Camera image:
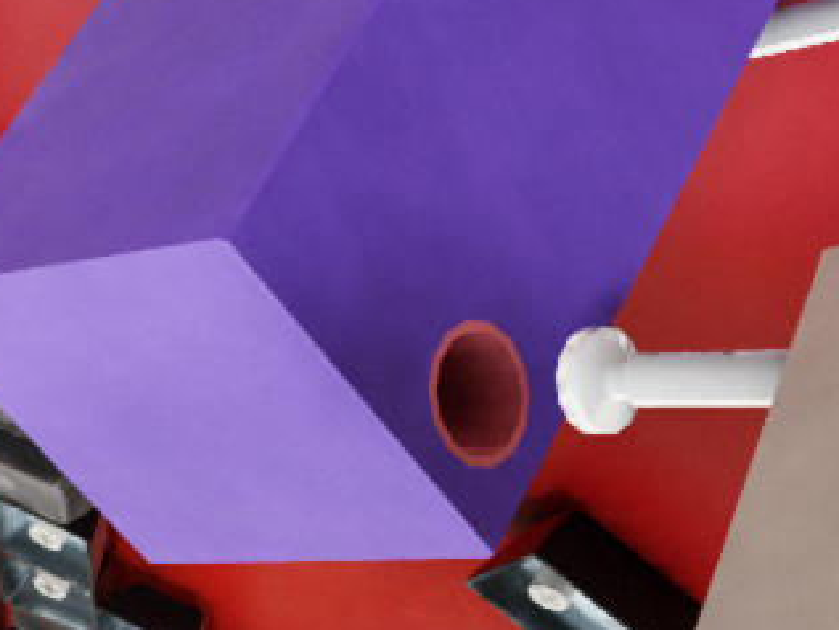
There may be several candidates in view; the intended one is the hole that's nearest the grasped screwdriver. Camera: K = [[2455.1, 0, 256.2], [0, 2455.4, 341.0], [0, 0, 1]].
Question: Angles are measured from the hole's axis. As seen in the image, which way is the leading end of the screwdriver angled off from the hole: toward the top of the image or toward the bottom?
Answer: top

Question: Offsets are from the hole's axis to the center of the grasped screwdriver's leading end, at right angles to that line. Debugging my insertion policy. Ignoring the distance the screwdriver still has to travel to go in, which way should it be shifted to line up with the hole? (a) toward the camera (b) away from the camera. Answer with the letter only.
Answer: b

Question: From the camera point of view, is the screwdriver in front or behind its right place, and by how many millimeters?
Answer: In front, 3.4 mm

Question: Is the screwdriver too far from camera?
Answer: No
